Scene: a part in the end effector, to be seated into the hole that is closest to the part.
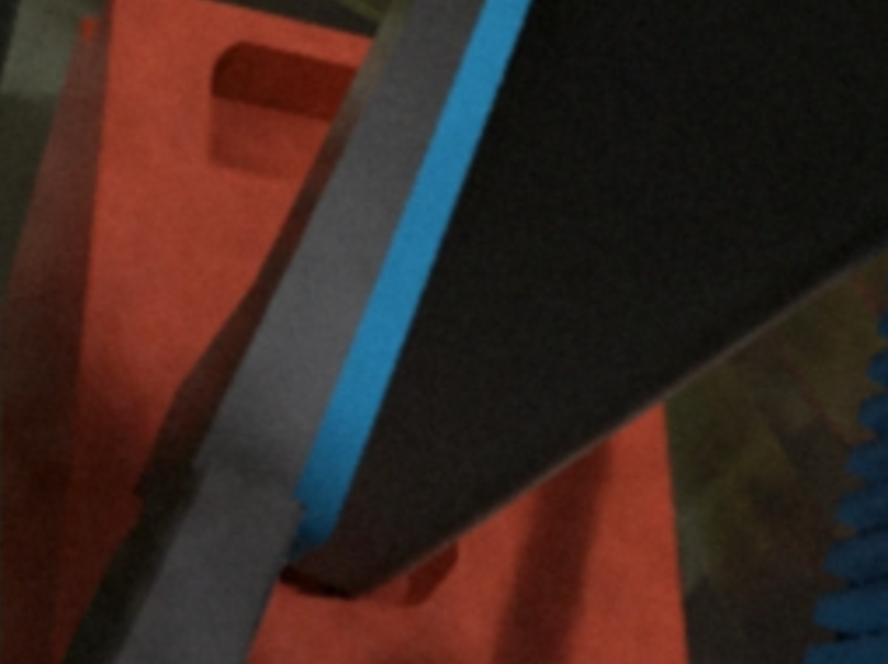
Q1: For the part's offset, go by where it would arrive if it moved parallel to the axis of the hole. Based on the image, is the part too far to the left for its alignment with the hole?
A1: Yes
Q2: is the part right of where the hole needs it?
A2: no
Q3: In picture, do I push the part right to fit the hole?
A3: Yes
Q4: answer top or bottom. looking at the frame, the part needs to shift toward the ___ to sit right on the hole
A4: bottom
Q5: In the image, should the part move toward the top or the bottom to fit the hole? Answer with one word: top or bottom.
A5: bottom
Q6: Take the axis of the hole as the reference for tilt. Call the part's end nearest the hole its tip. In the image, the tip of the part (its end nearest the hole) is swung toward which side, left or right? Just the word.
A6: right
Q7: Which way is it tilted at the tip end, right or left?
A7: right
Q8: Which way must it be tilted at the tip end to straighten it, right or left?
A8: left
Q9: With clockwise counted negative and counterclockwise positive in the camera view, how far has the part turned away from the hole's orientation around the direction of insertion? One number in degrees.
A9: -18°
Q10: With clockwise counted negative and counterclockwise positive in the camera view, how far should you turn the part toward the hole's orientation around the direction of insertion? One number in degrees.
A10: +18°
